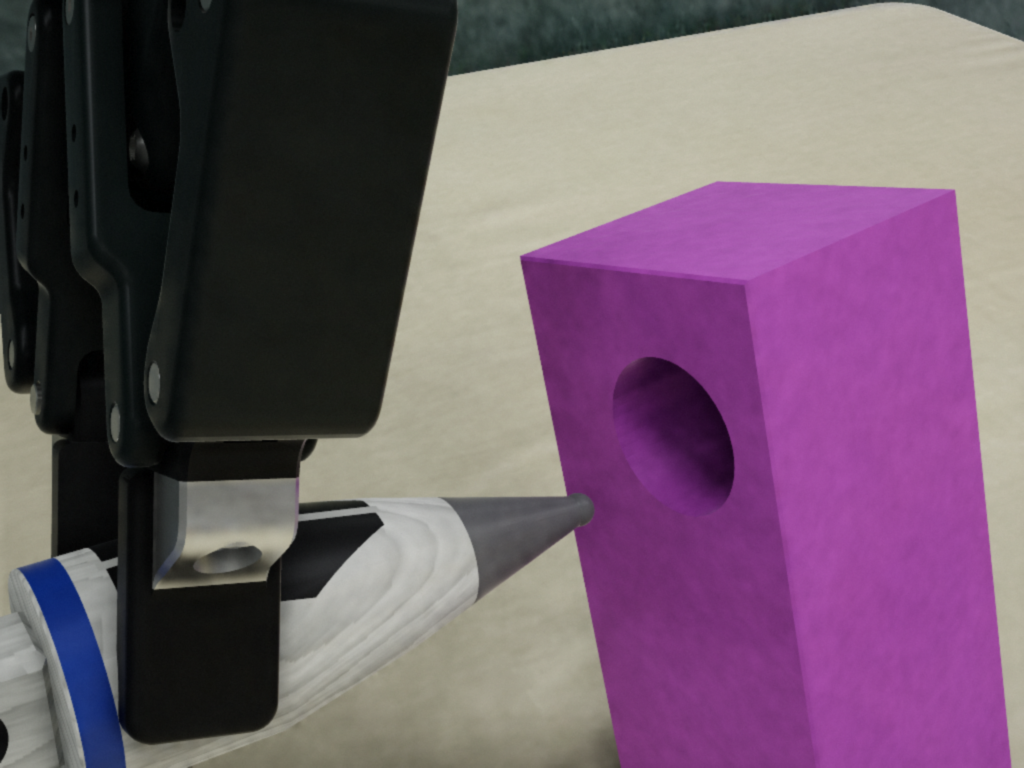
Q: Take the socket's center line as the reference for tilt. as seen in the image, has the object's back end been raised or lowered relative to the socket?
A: it's been raised.
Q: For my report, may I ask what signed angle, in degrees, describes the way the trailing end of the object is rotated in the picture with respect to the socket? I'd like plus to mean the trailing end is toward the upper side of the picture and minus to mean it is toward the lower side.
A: +7.8°
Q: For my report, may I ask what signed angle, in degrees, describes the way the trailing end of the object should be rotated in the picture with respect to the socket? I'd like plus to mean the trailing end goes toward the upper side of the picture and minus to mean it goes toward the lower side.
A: -7.8°
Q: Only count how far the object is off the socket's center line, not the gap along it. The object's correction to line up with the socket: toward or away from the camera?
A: Toward
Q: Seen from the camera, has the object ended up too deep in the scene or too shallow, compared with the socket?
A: Too deep
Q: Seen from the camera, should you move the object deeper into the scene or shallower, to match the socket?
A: Shallower
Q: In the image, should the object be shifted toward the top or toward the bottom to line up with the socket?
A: Toward the top
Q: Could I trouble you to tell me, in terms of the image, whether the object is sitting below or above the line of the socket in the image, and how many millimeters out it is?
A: Below, 4.2 mm
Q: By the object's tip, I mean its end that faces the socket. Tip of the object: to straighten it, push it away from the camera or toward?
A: Away
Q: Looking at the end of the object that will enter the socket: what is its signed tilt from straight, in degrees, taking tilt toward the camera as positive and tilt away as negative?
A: 3.8°
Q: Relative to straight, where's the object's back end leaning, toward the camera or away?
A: It's leaning away from the camera.
